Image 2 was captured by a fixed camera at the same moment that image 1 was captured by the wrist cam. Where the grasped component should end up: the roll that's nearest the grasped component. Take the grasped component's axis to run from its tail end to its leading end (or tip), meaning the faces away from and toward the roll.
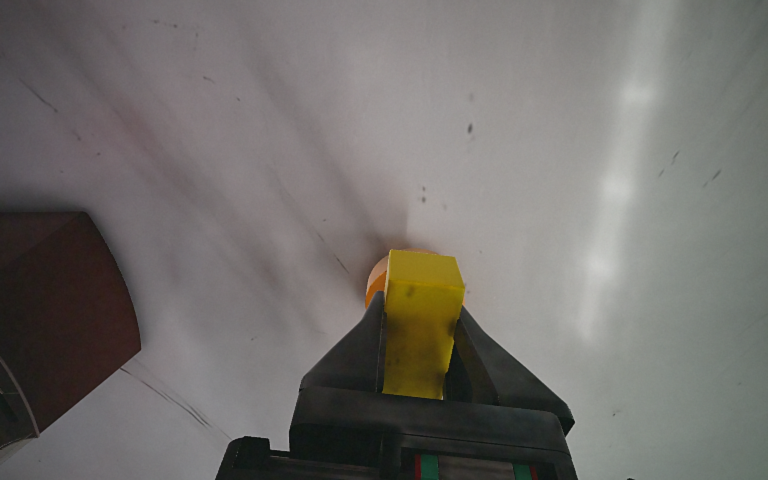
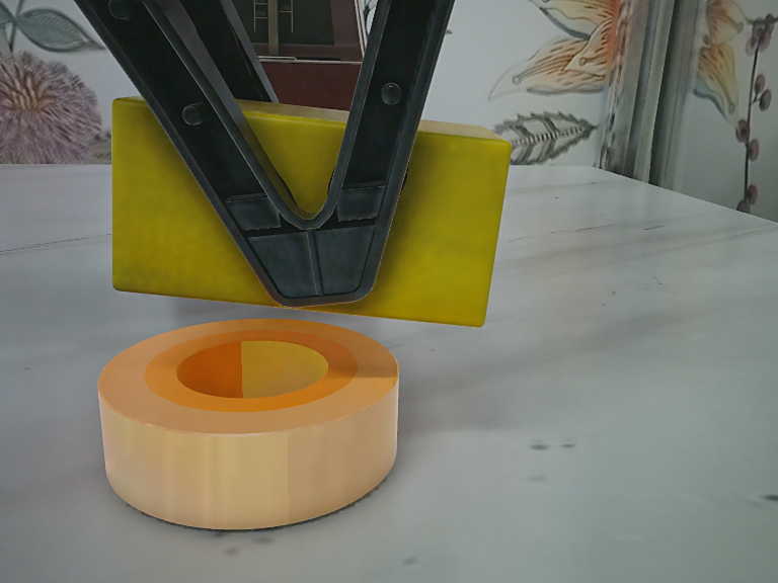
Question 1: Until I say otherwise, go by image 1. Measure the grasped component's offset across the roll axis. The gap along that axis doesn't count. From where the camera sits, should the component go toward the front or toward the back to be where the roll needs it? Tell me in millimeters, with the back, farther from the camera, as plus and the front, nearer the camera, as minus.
+9.8 mm
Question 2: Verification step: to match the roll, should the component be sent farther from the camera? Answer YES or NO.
YES
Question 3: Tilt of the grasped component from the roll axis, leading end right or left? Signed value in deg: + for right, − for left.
-1.0
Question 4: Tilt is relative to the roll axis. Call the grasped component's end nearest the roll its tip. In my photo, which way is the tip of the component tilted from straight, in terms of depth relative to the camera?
Away from the camera
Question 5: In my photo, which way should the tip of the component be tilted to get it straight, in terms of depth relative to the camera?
Toward the camera
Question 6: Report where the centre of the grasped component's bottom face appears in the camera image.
(413, 307)
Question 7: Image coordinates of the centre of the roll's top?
(414, 306)
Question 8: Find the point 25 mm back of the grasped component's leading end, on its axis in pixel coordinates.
(416, 339)
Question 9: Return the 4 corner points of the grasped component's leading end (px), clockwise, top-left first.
(389, 248), (456, 255), (435, 360), (376, 353)
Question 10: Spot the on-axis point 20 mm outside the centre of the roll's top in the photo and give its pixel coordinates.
(415, 331)
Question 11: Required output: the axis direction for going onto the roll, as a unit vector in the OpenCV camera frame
[0.04, -0.45, 0.89]
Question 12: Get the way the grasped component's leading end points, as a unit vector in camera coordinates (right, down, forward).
[0.03, -0.38, 0.92]
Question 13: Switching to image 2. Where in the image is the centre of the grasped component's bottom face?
(309, 284)
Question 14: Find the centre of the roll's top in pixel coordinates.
(253, 365)
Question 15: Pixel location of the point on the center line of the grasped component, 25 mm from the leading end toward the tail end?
(320, 138)
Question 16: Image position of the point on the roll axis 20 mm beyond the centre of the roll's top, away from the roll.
(250, 255)
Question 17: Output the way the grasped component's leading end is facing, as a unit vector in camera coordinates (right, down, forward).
[-0.11, 0.95, 0.29]
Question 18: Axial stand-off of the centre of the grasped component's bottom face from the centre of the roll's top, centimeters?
1.45 cm
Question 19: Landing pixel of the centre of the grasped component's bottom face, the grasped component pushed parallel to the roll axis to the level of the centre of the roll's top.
(309, 361)
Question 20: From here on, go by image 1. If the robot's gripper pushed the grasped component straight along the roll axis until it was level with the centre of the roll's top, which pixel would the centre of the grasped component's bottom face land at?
(413, 290)
